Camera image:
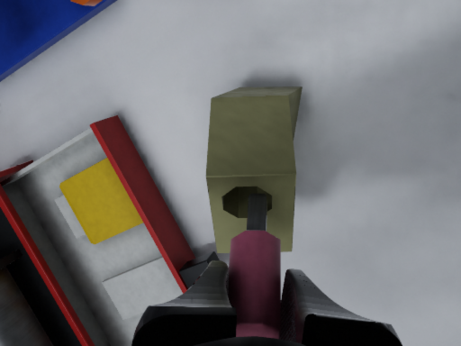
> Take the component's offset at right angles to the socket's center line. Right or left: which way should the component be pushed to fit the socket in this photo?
It should be pushed to the left.
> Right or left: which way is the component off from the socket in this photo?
It's off to the right.
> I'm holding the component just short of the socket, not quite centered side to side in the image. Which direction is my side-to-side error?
Rightward.
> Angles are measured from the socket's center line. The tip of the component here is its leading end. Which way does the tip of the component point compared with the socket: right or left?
Right
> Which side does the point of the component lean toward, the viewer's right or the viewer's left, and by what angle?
The viewer's right, 3.1°
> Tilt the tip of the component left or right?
Left
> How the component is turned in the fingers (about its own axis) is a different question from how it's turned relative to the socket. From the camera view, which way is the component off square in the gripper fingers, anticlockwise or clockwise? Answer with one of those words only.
anticlockwise
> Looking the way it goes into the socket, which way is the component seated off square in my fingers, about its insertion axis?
Counterclockwise
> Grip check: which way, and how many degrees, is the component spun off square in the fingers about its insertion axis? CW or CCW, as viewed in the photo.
CCW 6.5°
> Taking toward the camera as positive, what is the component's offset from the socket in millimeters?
4.1 mm
